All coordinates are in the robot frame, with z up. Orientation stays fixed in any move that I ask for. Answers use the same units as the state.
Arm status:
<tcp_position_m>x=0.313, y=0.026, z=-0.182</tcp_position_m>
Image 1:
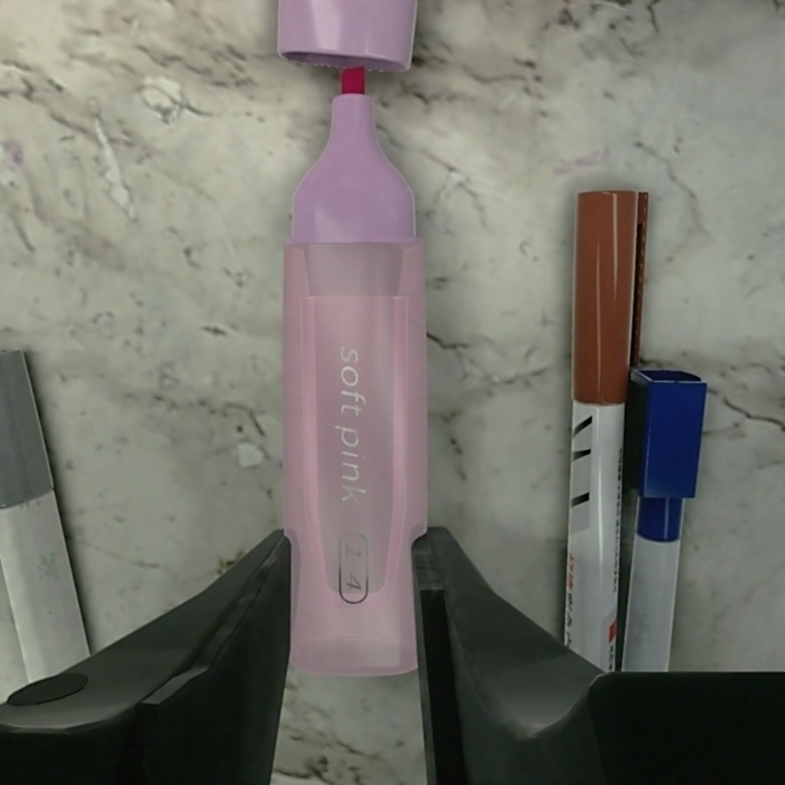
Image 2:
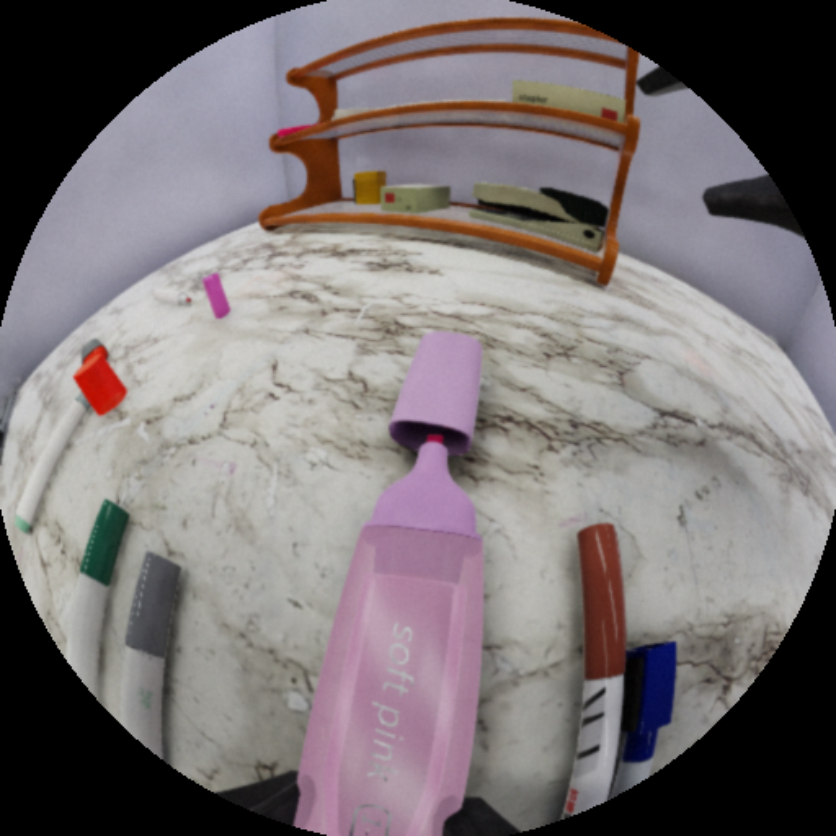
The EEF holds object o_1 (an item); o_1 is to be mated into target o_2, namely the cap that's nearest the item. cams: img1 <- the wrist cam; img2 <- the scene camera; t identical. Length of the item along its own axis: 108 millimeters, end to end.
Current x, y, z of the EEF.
x=0.313, y=0.026, z=-0.182
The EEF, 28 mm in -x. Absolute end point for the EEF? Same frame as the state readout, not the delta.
x=0.285, y=0.026, z=-0.182
